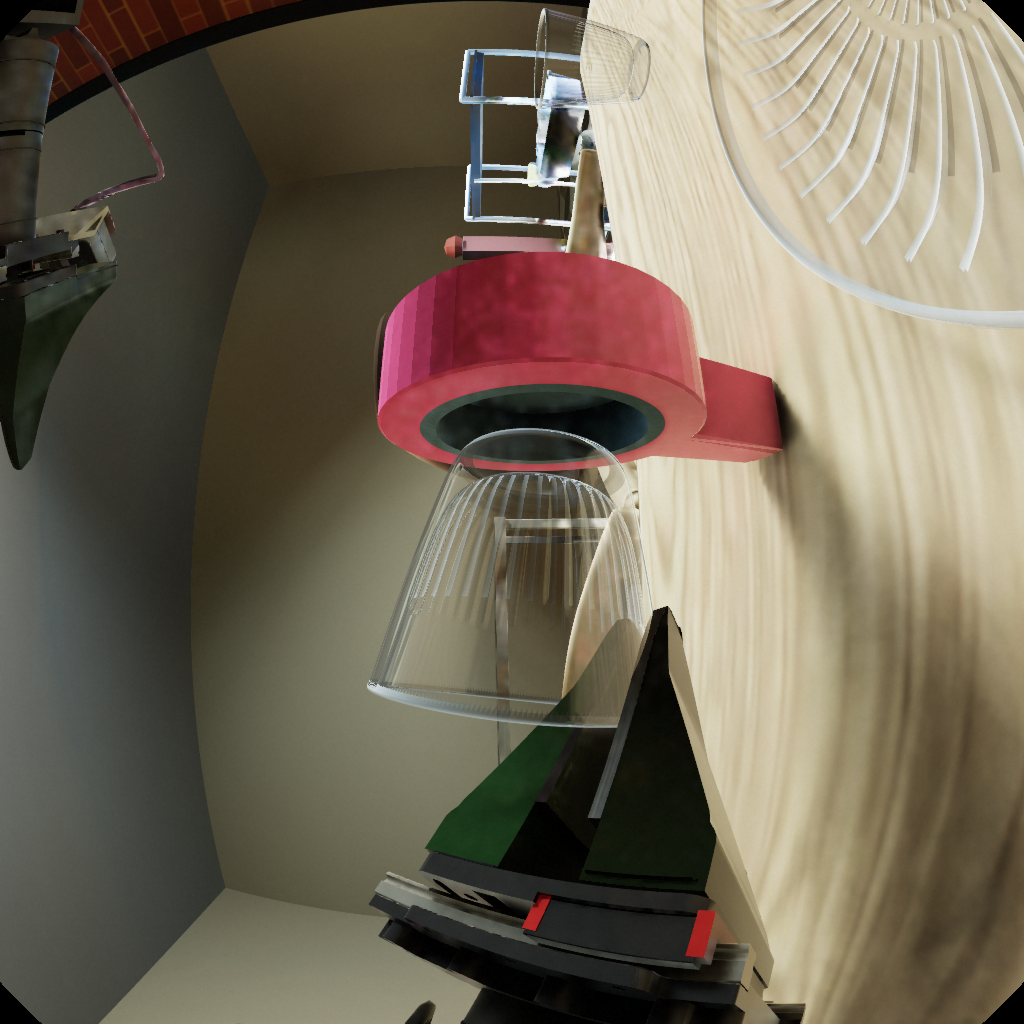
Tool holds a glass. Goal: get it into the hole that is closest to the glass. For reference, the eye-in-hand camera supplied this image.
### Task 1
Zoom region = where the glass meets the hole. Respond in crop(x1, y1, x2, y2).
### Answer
crop(240, 240, 740, 740)
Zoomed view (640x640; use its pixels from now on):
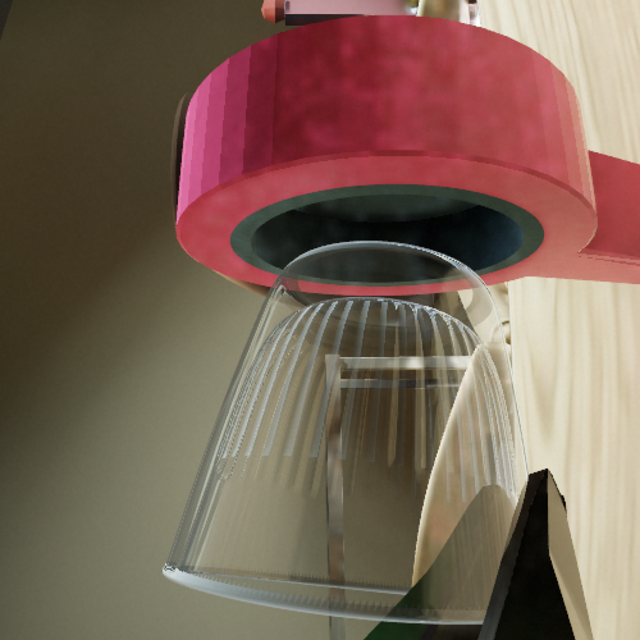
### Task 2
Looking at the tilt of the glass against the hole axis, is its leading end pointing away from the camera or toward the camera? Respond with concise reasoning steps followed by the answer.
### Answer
If it were straight, the glass would be seen about 76° from end-on
It's seen about 65° from end-on
Its tail end leans 76 - 65 = 11° toward the camera, so its leading end points away from the camera
Answer: Away
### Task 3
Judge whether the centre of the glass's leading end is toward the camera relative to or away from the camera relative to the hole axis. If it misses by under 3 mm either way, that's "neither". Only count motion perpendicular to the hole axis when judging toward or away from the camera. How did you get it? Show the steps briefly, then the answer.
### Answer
Leading end at (385, 291), hole at (387, 247)
Gap along the axis ≈ 7.7 mm
Pushed straight in, it lands at (384, 263)
Its miss has a component of 15.4 px away from the camera
Scale that way ≈ 1.17 px/mm
Offset = 15.4 / 1.17 = 13.2 mm
Answer: Away
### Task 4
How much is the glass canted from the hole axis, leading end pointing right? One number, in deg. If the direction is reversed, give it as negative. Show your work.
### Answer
Leading end at (385, 291)
50 mm back along its center line: (366, 482)
If it were straight, that would be at (387, 484)
The difference has a component of 20.9 px left
At about 4.06 px/mm, that's 20.9 / 4.06 = 5.1 mm
Its tail end leans asin(5.1 / 50) = 6° that way, so its leading end points right
Answer: +6
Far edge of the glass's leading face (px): (384, 329)
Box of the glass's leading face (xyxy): [280, 238, 490, 330]
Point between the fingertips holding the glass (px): (537, 519)
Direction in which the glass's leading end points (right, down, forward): [0.11, -0.94, 0.33]
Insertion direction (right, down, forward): [-0.01, -0.99, 0.15]
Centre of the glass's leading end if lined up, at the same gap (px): (388, 277)
